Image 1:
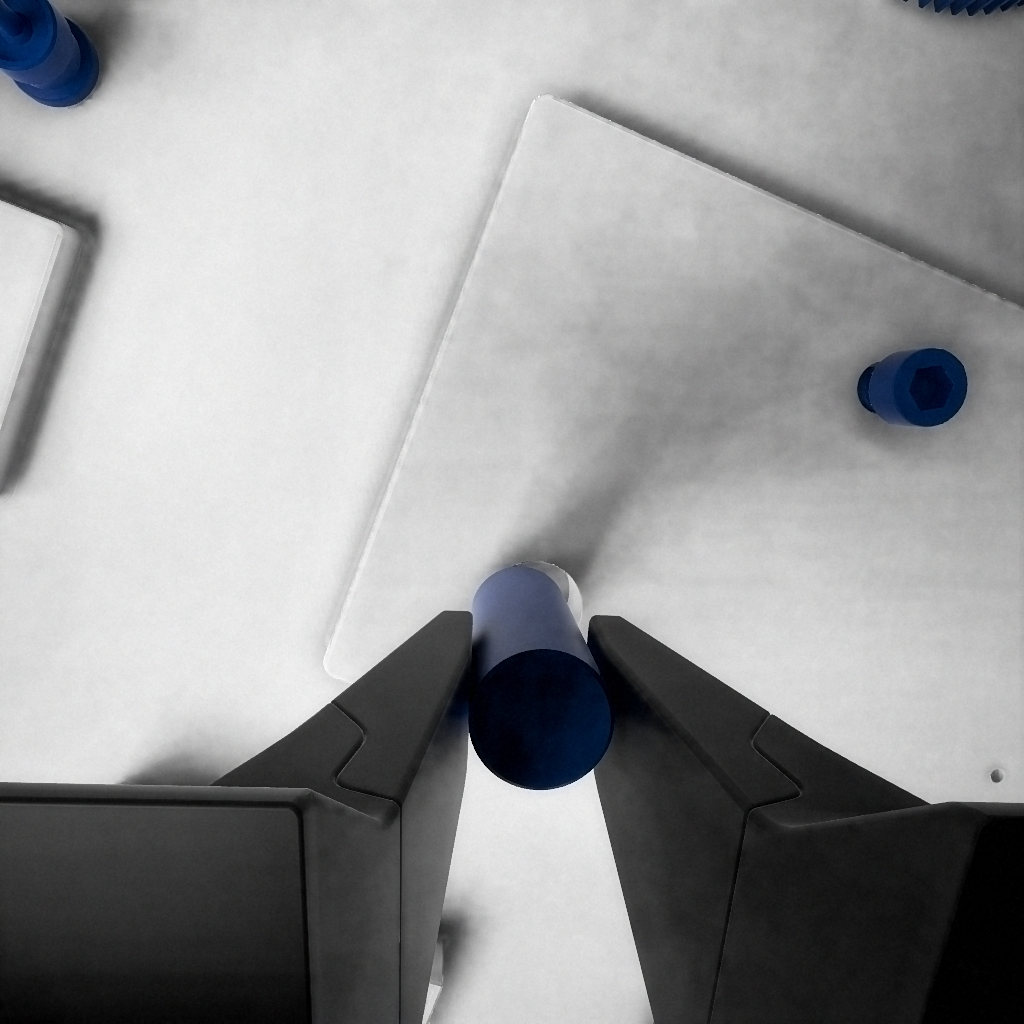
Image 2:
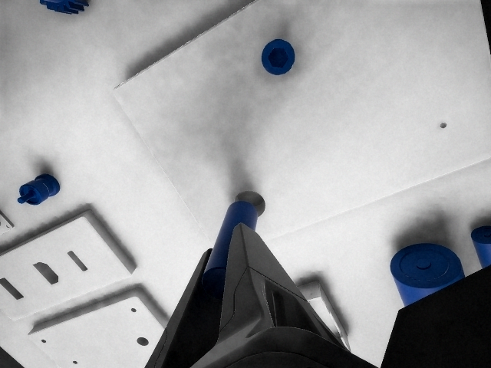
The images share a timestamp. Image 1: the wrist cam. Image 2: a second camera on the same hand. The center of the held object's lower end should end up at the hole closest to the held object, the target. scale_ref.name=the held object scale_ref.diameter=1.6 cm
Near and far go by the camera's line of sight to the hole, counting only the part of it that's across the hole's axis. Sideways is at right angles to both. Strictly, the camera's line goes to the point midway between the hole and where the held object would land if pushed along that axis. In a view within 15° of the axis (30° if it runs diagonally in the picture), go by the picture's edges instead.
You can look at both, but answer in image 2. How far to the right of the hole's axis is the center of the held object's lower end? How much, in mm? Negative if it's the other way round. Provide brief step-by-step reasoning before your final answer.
Leading end at [242, 214], hole at [249, 205]
Gap along the axis ≈ 6.4 mm
Pushed straight in, it lands at [243, 208]
Its miss has a component of 4.9 px to the left
Scale that way ≈ 1.89 px/mm
Offset = 4.9 / 1.89 = 2.6 mm
Answer: -2.6

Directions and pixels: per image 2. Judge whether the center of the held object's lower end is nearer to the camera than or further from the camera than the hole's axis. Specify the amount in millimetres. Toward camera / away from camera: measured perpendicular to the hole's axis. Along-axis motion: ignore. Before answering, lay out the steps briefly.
Image 2: leading end at [242, 214], hole at [249, 205]
Image 1: leading end at [518, 612], hole at [534, 608]
Let g be the gap along the axis, d the offset away from image 2's camera, and s the offset to the right in image 2
s ≈ -2.6 mm
In image 2 it looks 5.1 mm out along the axis: 0.49 g + 0.87 d + 0.02 s = 5.1
In image 1 it looks -2.7 mm across the axis (right is positive): -0.99 d + 0.14 s = -2.7
Solving: g = 6.3 mm, d = 2.4 mm
Answer: further, 2.4 mm

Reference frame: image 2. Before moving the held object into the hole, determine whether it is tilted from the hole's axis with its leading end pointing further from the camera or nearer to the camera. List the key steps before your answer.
If it were straight, the held object would be seen about 31° from end-on
It's seen about 33° from end-on
Its rear end leans 33 - 31 = 2° further from the camera, so its leading end points nearer to the camera
Answer: nearer

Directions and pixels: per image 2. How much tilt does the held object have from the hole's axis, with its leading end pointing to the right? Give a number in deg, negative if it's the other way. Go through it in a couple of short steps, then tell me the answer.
Leading end at [242, 214]
30 mm back along its center line: [232, 251]
If it were straight, that would be at [234, 250]
The difference has a component of 2.6 px to the left
At about 2.39 px/mm, that's 2.6 / 2.39 = 1.1 mm
Its rear end leans asin(1.1 / 30) = 2° that way, so its leading end points to the right
Answer: 2
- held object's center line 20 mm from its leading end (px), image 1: [525, 646]
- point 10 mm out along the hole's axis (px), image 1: [541, 623]
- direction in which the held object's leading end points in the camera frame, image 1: [-0.04, -0.12, 0.99]
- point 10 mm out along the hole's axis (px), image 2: [247, 214]
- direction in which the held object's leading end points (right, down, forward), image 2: [0.14, -0.43, 0.89]
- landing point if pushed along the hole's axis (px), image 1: [515, 603]

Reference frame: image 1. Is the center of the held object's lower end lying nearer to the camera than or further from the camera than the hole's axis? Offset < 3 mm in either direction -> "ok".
ok
